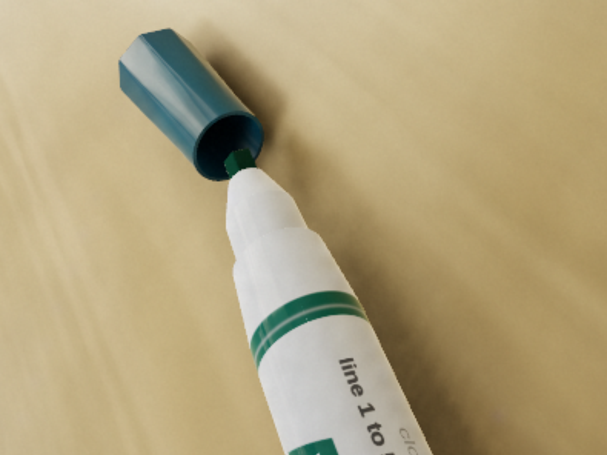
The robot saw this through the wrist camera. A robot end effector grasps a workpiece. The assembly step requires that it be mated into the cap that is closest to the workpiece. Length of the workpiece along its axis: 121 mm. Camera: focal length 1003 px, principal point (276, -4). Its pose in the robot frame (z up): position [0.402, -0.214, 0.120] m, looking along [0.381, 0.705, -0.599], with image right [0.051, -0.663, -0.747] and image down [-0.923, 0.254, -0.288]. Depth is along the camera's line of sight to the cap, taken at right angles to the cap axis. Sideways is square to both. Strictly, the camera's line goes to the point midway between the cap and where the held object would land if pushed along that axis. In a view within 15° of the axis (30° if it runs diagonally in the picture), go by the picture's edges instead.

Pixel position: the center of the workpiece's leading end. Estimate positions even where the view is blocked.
(238, 150)

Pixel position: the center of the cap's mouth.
(229, 146)

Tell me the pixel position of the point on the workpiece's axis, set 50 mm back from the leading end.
(341, 404)

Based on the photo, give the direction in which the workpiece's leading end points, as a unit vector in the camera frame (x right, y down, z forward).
[-0.32, -0.59, 0.74]

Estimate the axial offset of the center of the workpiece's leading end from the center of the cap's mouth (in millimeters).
5 mm

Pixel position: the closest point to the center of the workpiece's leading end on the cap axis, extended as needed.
(242, 161)

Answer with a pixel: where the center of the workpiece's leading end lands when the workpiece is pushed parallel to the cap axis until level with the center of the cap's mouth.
(225, 136)

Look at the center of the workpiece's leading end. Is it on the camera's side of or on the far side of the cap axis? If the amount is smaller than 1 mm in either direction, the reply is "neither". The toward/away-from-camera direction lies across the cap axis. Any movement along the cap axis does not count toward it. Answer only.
Camera's side

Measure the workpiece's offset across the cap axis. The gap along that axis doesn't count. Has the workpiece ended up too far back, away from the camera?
No

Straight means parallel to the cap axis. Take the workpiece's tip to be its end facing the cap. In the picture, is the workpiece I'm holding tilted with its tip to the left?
No

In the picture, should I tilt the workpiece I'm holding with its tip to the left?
Yes

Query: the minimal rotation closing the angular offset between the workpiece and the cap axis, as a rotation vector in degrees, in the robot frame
[1, -1, 16]

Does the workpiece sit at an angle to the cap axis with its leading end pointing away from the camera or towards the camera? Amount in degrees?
Towards, 5.5°

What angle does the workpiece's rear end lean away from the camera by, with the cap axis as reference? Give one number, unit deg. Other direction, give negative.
5.5
